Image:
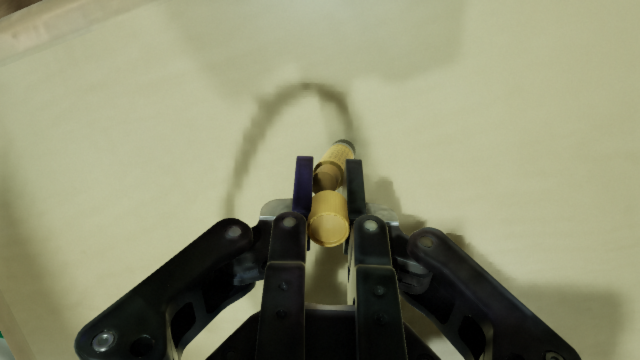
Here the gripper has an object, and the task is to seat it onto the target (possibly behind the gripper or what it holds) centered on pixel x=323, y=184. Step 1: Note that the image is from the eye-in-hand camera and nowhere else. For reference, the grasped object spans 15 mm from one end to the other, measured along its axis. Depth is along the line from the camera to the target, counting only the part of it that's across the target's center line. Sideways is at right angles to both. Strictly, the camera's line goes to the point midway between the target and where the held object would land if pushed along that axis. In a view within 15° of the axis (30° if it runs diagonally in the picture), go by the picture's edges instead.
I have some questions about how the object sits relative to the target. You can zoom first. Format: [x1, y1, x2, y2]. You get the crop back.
[290, 160, 390, 260]
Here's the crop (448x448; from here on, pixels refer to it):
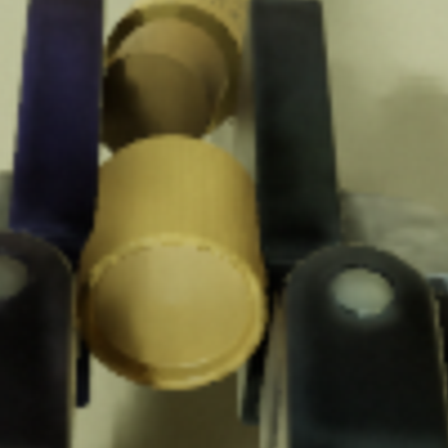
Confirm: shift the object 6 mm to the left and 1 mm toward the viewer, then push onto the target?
Not yet. Swing the object's back end 14° to the left and 8° toward the viewer, pivoting on its leading end. Then make that move, and push it straight on.
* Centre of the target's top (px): (148, 110)
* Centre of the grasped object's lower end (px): (171, 209)
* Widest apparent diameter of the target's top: 122 px
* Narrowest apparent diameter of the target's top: 113 px
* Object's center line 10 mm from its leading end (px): (171, 276)
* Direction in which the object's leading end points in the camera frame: [0.02, -0.50, 0.87]
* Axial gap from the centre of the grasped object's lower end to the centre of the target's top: 16 mm
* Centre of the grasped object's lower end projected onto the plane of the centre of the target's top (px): (199, 150)
